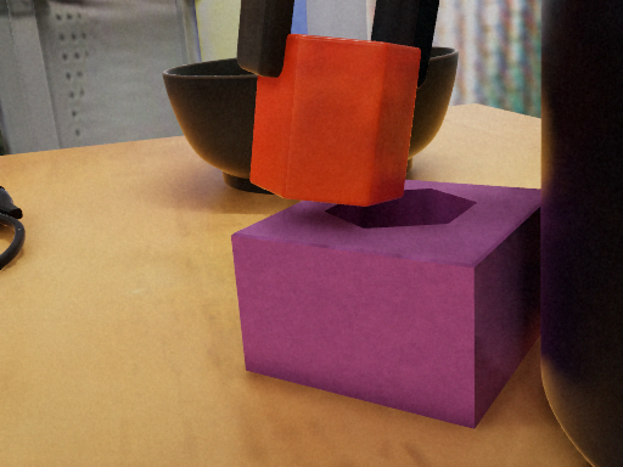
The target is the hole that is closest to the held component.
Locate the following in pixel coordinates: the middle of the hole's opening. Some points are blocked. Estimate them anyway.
[400, 206]

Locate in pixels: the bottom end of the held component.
[326, 190]

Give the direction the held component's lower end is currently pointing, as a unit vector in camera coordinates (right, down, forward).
[-0.09, 0.97, 0.23]

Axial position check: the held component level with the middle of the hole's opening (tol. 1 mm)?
no

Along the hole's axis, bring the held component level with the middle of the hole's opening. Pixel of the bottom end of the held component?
[328, 217]

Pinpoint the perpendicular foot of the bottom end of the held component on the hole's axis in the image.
[399, 180]

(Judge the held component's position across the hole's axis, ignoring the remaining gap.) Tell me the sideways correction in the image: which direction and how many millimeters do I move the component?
Right, 20 mm

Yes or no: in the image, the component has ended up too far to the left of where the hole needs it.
Yes

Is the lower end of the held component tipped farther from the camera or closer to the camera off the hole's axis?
closer

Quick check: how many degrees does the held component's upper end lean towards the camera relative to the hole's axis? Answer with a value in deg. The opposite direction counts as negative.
-5

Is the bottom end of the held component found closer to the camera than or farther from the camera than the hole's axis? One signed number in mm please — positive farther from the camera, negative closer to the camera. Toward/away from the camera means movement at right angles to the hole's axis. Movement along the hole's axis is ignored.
-7

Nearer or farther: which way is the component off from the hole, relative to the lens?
Nearer

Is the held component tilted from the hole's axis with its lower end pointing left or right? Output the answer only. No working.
left

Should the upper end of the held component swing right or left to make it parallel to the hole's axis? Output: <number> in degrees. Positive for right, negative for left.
-9
